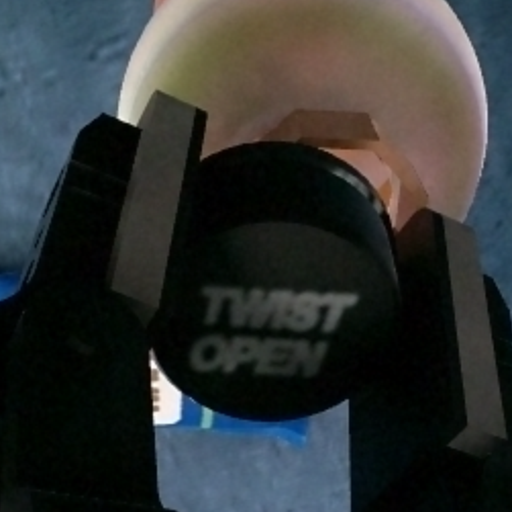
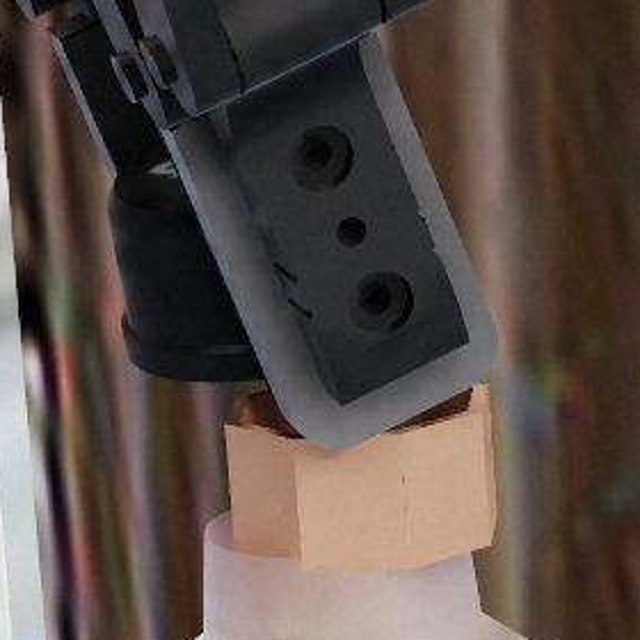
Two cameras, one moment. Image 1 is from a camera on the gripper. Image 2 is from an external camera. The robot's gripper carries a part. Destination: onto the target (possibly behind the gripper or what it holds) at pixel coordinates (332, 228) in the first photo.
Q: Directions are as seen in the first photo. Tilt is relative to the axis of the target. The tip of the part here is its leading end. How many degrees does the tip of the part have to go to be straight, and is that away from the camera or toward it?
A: 9°, away from the camera

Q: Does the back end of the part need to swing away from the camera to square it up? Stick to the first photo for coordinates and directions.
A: No

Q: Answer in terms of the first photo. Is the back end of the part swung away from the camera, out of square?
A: Yes

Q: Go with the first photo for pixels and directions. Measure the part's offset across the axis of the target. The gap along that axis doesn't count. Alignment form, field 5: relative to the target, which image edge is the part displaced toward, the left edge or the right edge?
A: Left edge

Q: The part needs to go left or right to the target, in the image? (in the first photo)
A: Right

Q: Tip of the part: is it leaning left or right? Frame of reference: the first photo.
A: Right.
